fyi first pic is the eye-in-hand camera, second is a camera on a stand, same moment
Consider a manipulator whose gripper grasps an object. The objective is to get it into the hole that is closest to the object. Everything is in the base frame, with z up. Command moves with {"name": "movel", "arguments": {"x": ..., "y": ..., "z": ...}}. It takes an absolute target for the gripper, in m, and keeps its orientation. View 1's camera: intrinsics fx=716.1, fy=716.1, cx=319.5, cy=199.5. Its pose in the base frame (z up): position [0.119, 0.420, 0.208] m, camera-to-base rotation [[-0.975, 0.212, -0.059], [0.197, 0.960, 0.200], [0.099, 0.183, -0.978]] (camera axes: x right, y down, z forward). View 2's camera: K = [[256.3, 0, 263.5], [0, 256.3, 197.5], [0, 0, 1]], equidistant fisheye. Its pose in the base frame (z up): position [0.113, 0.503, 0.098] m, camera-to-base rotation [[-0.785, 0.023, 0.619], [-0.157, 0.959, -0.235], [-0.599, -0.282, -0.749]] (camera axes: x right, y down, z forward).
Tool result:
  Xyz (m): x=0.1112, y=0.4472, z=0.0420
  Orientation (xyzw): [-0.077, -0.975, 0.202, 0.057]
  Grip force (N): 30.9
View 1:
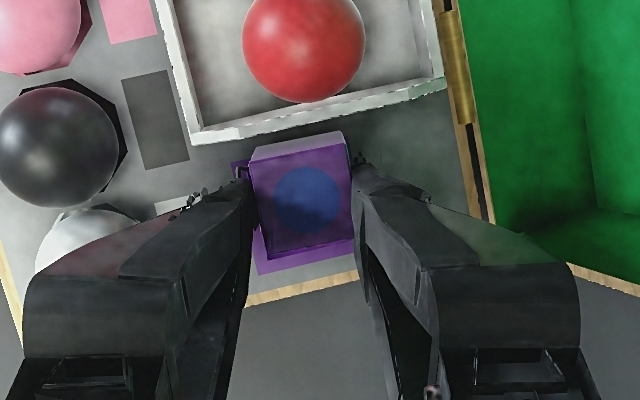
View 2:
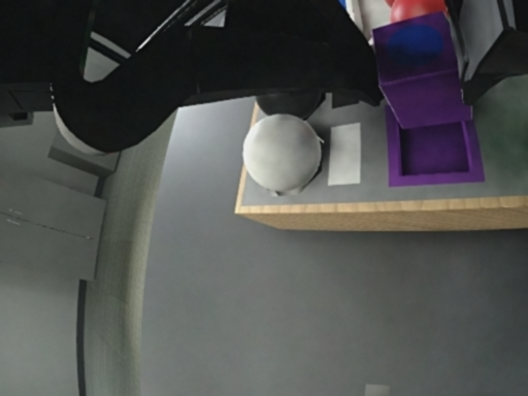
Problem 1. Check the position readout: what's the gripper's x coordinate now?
0.1112 m
